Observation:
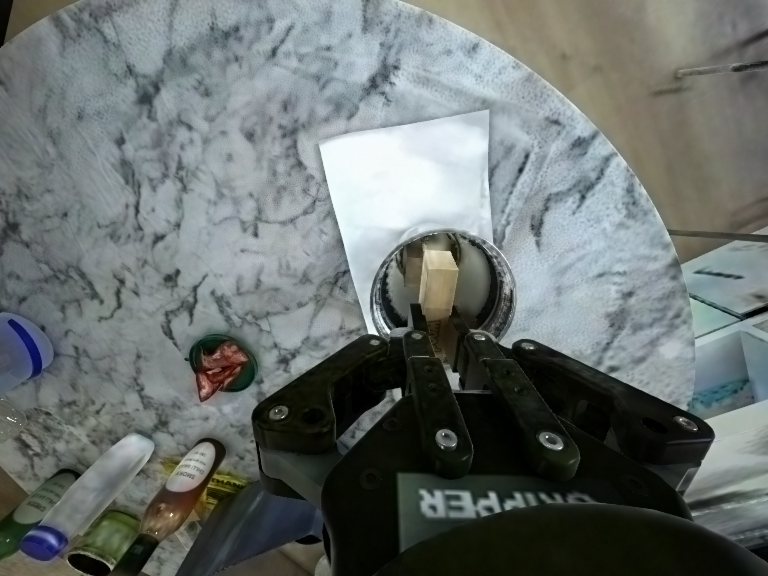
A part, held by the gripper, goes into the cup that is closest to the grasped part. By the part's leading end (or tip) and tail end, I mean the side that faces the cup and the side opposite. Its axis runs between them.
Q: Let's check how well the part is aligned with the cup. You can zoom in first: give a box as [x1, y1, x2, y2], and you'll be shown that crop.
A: [290, 170, 550, 430]
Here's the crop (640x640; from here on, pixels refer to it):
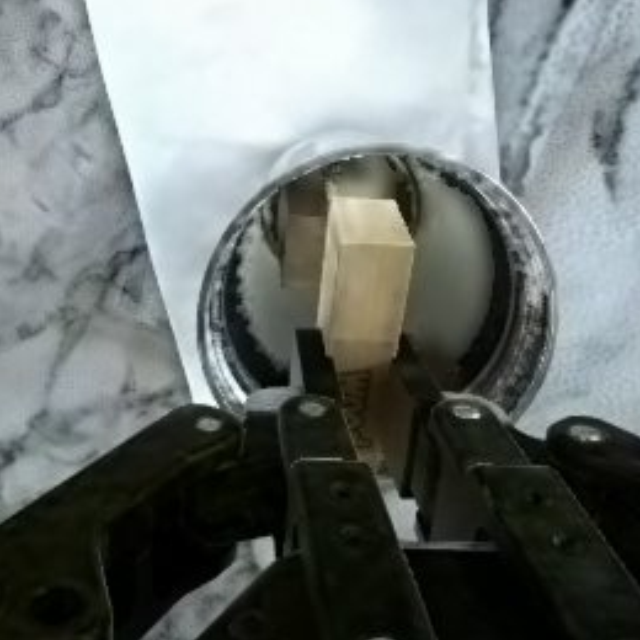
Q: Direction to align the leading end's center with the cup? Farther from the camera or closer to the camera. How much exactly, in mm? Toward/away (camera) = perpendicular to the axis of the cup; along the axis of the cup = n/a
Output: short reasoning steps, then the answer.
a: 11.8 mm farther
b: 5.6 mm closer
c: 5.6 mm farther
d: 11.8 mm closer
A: Leading end at (344, 337), cup at (374, 332)
Gap along the axis ≈ 10.9 mm
Pushed straight in, it lands at (341, 319)
Its miss has a component of 19.0 px closer to the camera
Scale that way ≈ 3.42 px/mm
Offset = 19.0 / 3.42 = 5.6 mm
Answer: c
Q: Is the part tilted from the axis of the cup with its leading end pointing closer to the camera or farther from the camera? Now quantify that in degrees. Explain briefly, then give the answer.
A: Leading end at (344, 337)
20 mm back along its center line: (353, 384)
If it were straight, that would be at (351, 376)
The difference has a component of 8.7 px farther from the camera
At about 3.92 px/mm, that's 8.7 / 3.92 = 2.2 mm
Its tail end leans asin(2.2 / 20) = 6° that way, so its leading end points closer to the camera
Answer: closer, 6°
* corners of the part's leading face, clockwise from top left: (330, 196), (395, 199), (356, 454), (303, 451)
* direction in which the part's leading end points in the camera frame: [0.04, -0.47, 0.88]
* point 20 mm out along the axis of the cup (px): (384, 367)
